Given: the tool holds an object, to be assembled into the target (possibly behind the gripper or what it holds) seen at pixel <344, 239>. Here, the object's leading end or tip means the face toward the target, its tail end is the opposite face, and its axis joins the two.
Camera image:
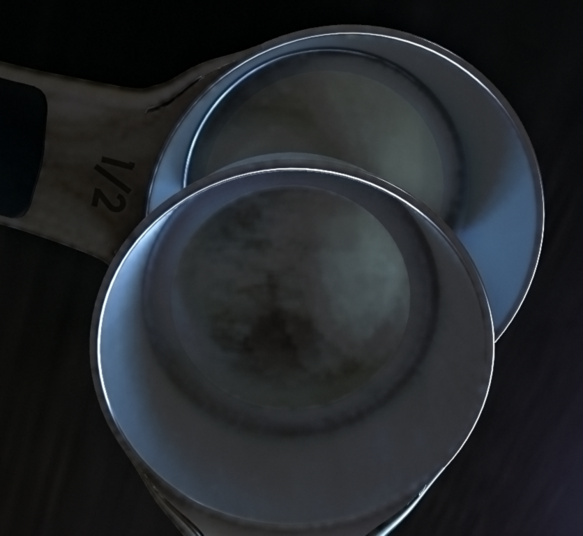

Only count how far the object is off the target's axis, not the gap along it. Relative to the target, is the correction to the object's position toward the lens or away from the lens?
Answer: Toward the lens
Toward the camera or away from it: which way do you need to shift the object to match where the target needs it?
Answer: Toward
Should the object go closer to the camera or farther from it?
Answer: Closer
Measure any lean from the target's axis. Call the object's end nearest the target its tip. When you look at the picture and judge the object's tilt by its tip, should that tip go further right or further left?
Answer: The tip should go further left.
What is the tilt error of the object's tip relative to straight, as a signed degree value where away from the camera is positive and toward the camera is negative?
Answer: +3°
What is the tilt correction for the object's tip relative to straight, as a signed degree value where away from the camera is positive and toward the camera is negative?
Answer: -3°
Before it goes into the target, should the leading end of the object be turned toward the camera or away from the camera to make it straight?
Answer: toward
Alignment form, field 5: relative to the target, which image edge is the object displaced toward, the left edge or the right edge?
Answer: Left edge
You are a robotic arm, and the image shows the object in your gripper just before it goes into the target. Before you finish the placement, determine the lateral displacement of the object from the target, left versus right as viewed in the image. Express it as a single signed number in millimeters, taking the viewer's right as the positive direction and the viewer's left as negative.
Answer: -12 mm
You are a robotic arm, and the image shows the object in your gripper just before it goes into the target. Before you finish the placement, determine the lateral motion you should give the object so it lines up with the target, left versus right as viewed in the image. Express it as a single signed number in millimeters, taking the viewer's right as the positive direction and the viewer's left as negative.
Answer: +12 mm
